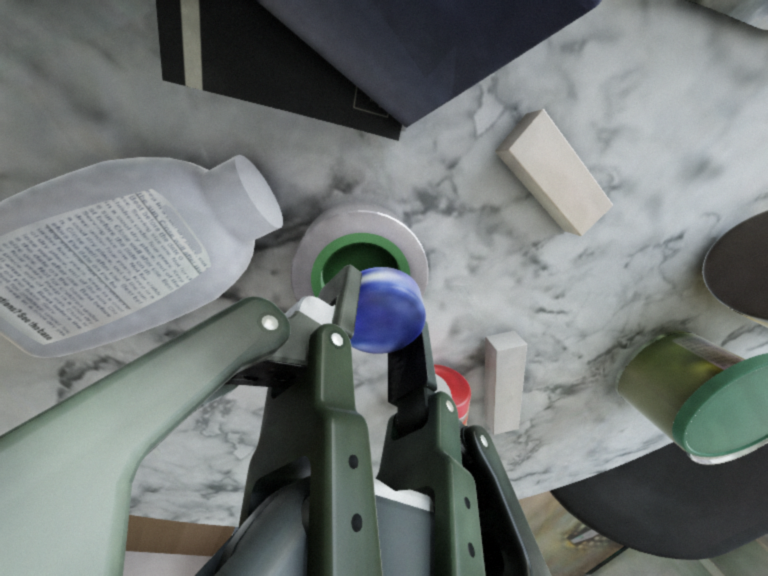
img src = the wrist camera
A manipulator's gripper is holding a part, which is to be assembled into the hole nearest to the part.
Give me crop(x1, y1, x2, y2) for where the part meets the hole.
crop(240, 180, 430, 370)
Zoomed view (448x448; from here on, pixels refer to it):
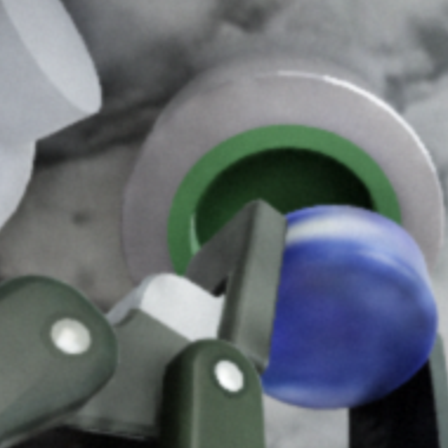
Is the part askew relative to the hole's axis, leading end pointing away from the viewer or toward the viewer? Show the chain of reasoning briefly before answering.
Leading end at [329, 287]
10 mm back along its center line: [332, 319]
If it were straight, that would be at [336, 312]
The difference has a component of 6.7 px away from the viewer
At about 4.62 px/mm, that's 6.7 / 4.62 = 1.5 mm
Its rear end leans asin(1.5 / 10) = 9° that way, so its leading end points toward the viewer
Final answer: toward
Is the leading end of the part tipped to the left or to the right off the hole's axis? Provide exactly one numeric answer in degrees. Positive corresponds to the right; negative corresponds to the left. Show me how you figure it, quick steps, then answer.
Leading end at [329, 287]
10 mm back along its center line: [332, 319]
If it were straight, that would be at [336, 312]
The difference has a component of 4.7 px to the left
At about 5.38 px/mm, that's 4.7 / 5.38 = 0.9 mm
Its rear end leans asin(0.9 / 10) = 5° that way, so its leading end points to the right
Final answer: 5
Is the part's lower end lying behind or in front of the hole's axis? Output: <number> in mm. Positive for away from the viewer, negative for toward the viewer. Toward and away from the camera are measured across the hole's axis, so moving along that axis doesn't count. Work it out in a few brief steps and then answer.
Leading end at [329, 287], hole at [287, 238]
Gap along the axis ≈ 19.7 mm
Pushed straight in, it lands at [319, 246]
Its miss has a component of 14.7 px away from the viewer
Scale that way ≈ 4.04 px/mm
Offset = 14.7 / 4.04 = 3.6 mm
Final answer: 3.6
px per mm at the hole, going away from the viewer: 4.1
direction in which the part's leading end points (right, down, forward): [-0.06, -0.56, 0.83]
